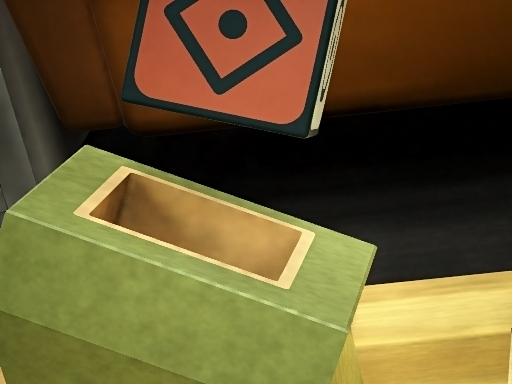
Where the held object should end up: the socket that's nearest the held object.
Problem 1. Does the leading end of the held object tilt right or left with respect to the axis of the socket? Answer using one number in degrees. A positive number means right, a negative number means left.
7
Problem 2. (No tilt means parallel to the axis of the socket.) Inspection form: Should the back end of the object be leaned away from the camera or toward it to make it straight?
The back end should be leaned 12° toward the camera.
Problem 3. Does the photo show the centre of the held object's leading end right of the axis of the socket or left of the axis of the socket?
Left
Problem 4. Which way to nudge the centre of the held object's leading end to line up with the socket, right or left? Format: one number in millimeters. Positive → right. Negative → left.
3.1
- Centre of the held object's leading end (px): (222, 119)
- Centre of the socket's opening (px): (200, 223)
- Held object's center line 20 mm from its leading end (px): (236, 51)
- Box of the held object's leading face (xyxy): [118, 101, 317, 139]
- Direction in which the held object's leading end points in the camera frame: [-0.20, 0.98, 0.06]
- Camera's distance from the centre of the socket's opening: 54.7 cm
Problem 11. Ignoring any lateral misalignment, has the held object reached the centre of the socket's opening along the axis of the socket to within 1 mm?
No
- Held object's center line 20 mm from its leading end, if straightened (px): (243, 54)
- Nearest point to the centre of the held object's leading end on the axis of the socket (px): (232, 123)
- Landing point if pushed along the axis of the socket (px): (190, 220)
